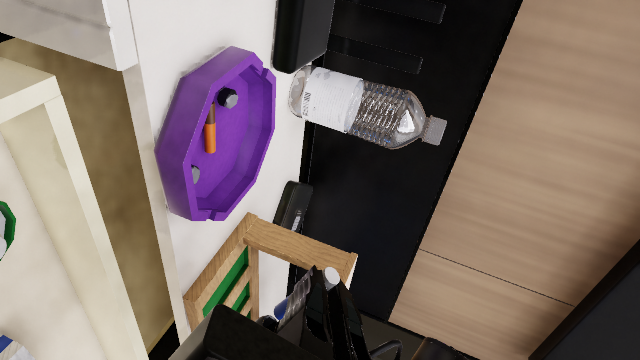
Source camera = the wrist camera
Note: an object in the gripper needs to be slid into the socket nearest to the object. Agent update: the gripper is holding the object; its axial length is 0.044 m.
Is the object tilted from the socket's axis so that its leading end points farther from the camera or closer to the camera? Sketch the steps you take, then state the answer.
Leading end at [279, 313]
30 mm back along its center line: [314, 288]
If it were straight, that would be at [320, 285]
The difference has a component of 5.7 px closer to the camera
At about 1.21 px/mm, that's 5.7 / 1.21 = 4.7 mm
Its back end leans asin(4.7 / 30) = 9° that way, so its leading end points farther from the camera
So: Farther
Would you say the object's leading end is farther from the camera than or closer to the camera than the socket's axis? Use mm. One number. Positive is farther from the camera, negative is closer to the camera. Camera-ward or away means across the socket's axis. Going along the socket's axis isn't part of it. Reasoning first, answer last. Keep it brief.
Leading end at [279, 313], socket at [271, 326]
Gap along the axis ≈ 10.0 mm
Pushed straight in, it lands at [267, 321]
Its miss has a component of 0.9 px closer to the camera
Scale that way ≈ 1.35 px/mm
Offset = 0.9 / 1.35 = 0.7 mm
So: -0.7
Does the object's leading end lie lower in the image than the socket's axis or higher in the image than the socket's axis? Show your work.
Leading end at [279, 313], socket at [271, 326]
Gap along the axis ≈ 10.0 mm
Pushed straight in, it lands at [267, 321]
Its miss has a component of 5.6 px up in the image
Scale that way ≈ 1.96 px/mm
Offset = 5.6 / 1.96 = 2.9 mm
So: Higher
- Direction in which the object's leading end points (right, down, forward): [-0.60, 0.58, 0.56]
